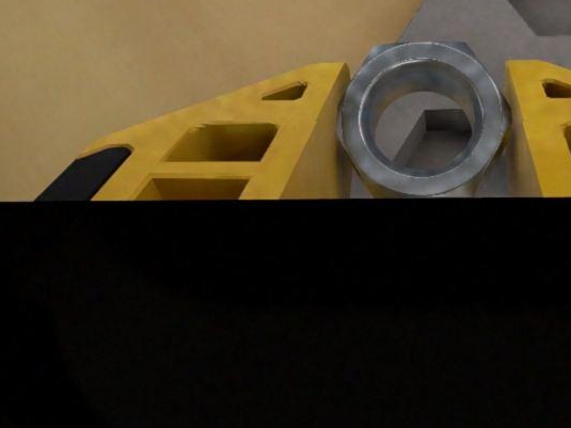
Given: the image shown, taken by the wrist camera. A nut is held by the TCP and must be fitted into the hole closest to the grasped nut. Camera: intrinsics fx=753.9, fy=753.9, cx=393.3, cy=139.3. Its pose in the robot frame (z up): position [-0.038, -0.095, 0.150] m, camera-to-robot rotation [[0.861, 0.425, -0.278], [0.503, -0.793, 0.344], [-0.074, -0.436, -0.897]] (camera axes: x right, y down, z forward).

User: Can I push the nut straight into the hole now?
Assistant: Not yet. Tilt the nut's rear end 10° away from the camera, pivoting on its lower end. Shift the nut 6 mm right and 9 mm away from the camera. Then slide it straight in.

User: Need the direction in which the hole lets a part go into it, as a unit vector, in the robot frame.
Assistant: [0.00, 0.00, -1.00]

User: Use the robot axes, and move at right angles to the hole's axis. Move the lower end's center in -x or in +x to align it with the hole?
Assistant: +x

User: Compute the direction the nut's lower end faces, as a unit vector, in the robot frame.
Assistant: [-0.09, 0.14, -0.99]

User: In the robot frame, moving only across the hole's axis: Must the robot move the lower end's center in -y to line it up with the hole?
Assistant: no
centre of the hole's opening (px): (461, 164)
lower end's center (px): (423, 140)
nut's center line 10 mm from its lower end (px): (421, 120)
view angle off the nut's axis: 16°
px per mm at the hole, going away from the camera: 4.9
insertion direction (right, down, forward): [0.07, 0.44, 0.90]
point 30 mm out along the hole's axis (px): (463, 83)
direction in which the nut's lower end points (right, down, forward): [0.07, 0.28, 0.96]
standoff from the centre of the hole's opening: 29 mm
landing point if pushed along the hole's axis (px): (429, 210)
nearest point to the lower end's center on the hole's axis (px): (463, 86)
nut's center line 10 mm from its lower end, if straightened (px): (420, 108)
